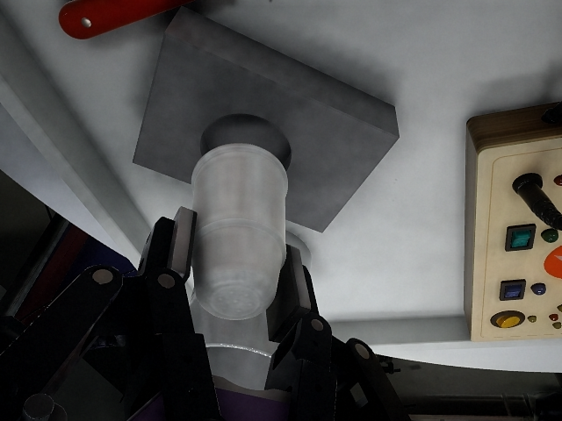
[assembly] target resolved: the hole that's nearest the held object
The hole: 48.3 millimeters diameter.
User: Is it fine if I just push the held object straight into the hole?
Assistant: Not yet. Swing the held object's rear end 6° to the left and 8° further from the camera, pivoting on its leading end. Move the held object 3.3 mm further from the camera. Then push it straight in.
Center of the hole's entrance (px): (245, 152)
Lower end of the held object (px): (240, 183)
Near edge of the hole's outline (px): (254, 115)
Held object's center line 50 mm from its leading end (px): (237, 259)
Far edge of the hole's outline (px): (237, 185)
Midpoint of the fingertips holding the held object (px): (233, 238)
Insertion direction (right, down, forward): [0.09, -0.71, 0.69]
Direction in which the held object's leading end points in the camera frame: [-0.05, -0.64, 0.77]
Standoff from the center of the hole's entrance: 27.2 mm
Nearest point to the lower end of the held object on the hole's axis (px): (237, 188)
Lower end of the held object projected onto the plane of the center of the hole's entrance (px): (248, 148)
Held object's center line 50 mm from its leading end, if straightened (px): (220, 267)
